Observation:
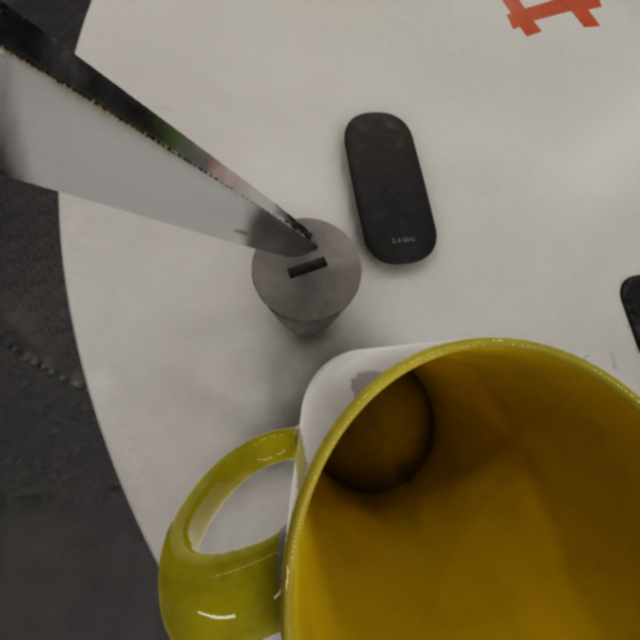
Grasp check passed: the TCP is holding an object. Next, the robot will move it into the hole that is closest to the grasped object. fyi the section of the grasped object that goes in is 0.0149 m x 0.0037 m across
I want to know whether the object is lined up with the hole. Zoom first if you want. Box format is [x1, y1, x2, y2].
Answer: [70, 30, 360, 320]
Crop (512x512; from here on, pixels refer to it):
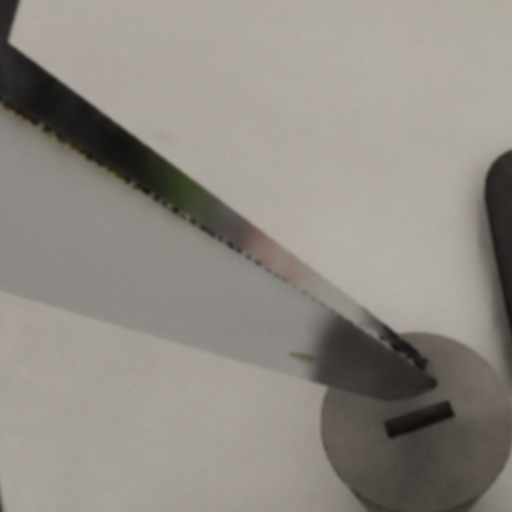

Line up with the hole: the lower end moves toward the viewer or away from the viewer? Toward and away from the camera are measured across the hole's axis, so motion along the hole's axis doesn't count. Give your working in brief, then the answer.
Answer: Lower end at (417, 387), hole at (419, 419)
Gap along the axis ≈ 3.7 mm
Pushed straight in, it lands at (417, 395)
Its miss has a component of 23.3 px away from the viewer
Scale that way ≈ 4.22 px/mm
Offset = 23.3 / 4.22 = 5.5 mm
Final answer: Toward

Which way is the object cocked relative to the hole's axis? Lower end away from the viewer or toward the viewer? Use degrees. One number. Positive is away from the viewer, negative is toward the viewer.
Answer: +18

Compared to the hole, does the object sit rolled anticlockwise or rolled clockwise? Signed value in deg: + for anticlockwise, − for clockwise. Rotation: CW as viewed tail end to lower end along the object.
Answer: -9

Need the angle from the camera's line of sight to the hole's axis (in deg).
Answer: 23

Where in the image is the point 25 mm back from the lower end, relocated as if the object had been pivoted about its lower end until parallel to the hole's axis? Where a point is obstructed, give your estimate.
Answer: (417, 303)
